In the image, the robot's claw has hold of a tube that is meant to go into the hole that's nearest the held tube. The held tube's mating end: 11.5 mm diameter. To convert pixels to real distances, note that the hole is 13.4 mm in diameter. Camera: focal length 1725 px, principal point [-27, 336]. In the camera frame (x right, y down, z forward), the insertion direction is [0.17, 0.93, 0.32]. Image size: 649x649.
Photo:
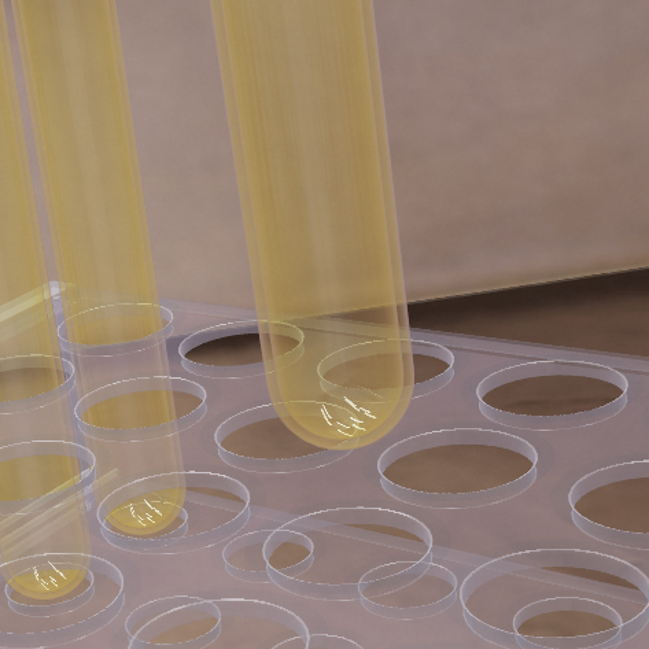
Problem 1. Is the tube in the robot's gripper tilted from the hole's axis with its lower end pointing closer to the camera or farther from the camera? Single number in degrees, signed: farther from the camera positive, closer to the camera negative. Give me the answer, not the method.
0

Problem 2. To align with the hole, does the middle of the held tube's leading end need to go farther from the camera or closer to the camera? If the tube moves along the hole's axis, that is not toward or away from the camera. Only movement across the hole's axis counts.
Farther

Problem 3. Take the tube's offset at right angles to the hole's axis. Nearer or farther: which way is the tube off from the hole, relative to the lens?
Nearer

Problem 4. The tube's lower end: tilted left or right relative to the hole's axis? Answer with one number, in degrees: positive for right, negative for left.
+1

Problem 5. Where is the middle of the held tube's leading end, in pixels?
[348, 443]

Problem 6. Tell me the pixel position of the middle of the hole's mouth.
[346, 544]

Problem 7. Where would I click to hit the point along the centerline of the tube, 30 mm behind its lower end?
[300, 78]

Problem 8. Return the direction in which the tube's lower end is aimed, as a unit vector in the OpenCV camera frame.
[0.19, 0.93, 0.32]

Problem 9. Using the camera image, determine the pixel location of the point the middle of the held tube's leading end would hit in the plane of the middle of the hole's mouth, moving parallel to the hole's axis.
[361, 561]

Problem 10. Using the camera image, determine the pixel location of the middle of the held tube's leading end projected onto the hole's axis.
[333, 428]

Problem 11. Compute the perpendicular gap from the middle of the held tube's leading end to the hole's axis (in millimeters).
3.5 mm
